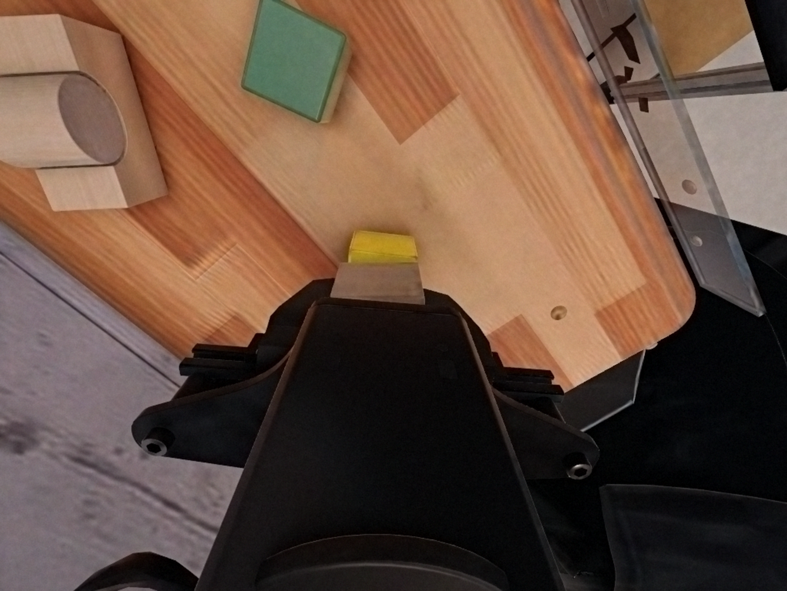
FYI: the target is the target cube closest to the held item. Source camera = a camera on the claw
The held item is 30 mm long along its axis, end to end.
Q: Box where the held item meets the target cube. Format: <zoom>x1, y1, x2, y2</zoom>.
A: <zoom>310, 220, 450, 360</zoom>
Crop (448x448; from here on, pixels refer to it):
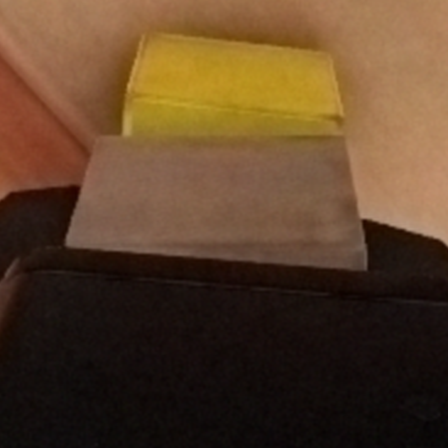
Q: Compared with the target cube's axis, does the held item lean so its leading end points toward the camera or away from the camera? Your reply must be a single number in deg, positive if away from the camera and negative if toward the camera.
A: -1
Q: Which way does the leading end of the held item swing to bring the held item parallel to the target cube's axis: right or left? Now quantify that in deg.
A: 0°
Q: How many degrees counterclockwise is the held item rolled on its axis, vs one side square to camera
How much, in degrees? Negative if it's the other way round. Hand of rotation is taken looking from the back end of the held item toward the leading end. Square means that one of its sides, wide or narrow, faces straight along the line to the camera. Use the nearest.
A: 3
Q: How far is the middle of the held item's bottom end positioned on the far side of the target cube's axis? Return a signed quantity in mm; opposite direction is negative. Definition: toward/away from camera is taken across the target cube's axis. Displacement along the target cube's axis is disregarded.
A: -0.4
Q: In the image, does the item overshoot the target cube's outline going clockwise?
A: No.
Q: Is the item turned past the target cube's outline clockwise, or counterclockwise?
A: counterclockwise
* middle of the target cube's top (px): [224, 205]
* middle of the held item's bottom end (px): [223, 241]
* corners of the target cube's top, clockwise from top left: [123, 92], [347, 116], [316, 309], [109, 288]
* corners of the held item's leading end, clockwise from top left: [96, 133], [345, 131], [338, 339], [112, 341]
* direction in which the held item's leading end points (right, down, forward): [-0.01, -0.46, 0.89]
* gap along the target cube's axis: 11.7 mm
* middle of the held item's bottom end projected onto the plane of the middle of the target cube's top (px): [224, 203]
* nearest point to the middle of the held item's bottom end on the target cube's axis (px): [223, 243]
